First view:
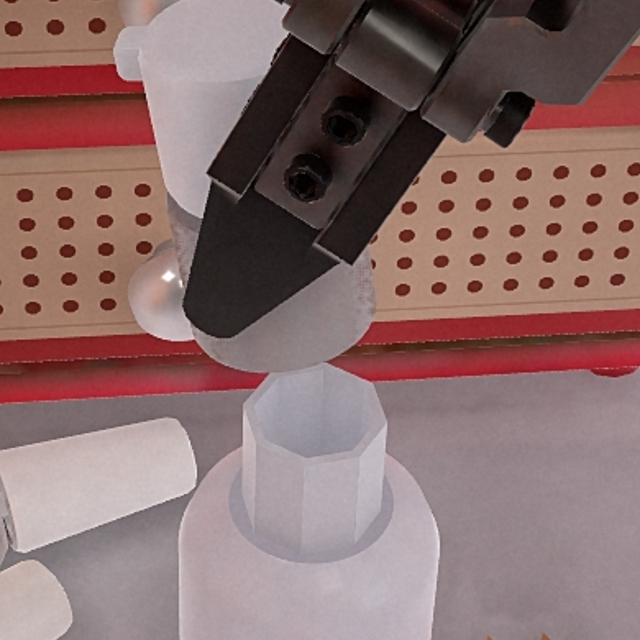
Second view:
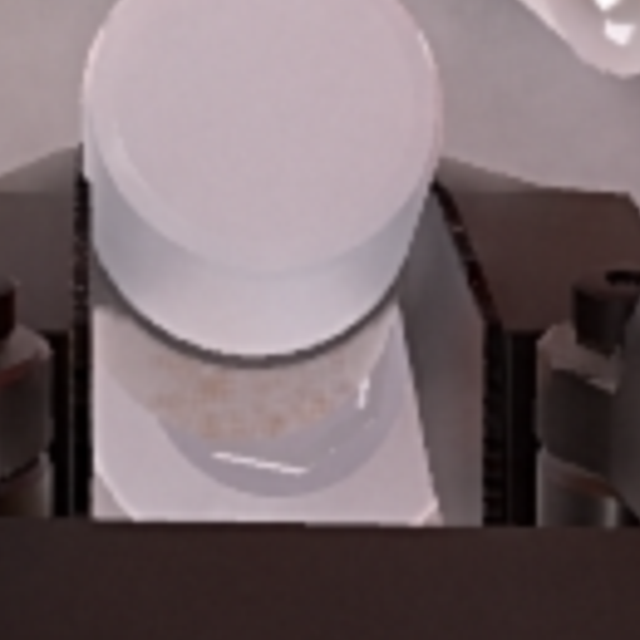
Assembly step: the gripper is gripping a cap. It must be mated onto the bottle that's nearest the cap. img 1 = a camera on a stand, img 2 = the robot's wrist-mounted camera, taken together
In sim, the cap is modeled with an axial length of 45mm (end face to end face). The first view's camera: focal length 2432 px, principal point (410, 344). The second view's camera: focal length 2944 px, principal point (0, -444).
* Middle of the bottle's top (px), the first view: (315, 413)
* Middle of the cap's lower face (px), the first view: (285, 317)
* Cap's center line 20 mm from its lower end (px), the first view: (262, 194)
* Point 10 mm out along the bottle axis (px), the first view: (317, 362)
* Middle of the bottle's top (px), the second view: (277, 347)
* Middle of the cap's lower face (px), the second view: (235, 283)
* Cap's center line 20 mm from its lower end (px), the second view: (246, 208)
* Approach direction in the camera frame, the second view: [0.08, 0.31, 0.95]
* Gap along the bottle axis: 20.3 mm
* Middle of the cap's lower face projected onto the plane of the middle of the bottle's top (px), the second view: (237, 302)
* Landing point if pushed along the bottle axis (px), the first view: (281, 422)

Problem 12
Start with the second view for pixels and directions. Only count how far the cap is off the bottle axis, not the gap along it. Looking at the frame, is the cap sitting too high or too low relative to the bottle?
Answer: Too high

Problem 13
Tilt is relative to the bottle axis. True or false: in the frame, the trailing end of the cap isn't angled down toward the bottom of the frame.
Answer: True

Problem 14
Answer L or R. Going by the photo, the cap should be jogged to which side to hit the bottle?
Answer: R

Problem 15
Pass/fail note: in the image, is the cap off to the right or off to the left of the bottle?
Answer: Off to the left

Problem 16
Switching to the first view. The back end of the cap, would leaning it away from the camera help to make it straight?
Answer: No

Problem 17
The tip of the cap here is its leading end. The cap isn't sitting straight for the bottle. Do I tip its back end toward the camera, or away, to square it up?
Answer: Toward
